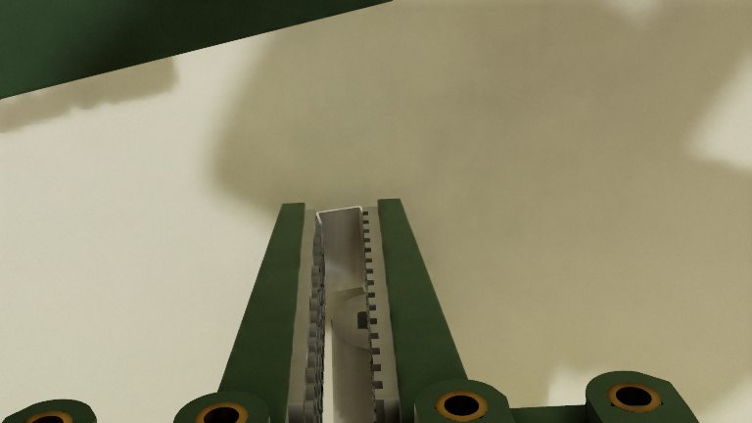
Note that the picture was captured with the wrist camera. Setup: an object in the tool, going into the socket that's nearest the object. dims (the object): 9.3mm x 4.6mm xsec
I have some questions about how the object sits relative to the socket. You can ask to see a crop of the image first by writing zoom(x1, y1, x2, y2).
zoom(180, 123, 480, 423)
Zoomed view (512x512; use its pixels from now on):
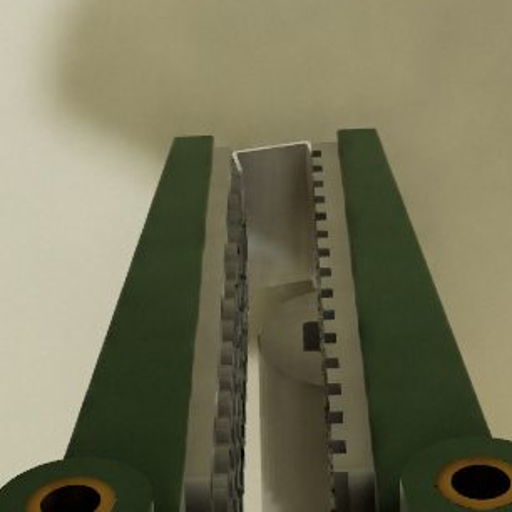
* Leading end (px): (281, 293)
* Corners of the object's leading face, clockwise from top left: (240, 289), (314, 277), (323, 298), (248, 310)
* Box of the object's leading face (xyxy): [240, 277, 323, 310]
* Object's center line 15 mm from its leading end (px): (276, 188)
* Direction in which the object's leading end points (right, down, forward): [0.03, 0.87, 0.50]
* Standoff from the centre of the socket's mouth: 13.4 mm
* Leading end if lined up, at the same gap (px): (347, 249)
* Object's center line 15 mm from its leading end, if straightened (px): (280, 185)
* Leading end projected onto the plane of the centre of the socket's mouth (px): (283, 383)

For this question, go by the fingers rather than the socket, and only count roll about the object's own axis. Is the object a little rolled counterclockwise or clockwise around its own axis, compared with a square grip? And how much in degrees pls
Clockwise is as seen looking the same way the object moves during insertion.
Counterclockwise, 11 degrees

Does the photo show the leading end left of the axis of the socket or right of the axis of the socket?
Left

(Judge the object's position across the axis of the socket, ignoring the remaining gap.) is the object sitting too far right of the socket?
no

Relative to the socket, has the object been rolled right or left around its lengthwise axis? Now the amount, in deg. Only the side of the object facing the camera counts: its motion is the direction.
Right, 12 degrees

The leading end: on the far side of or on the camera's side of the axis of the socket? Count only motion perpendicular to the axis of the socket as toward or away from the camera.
Camera's side

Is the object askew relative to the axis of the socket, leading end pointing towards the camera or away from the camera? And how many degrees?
Away, 3 degrees

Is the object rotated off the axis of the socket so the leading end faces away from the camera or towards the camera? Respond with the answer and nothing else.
Away

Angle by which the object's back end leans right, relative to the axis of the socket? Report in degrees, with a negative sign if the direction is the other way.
-2

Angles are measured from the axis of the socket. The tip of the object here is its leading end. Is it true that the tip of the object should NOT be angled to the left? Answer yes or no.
no
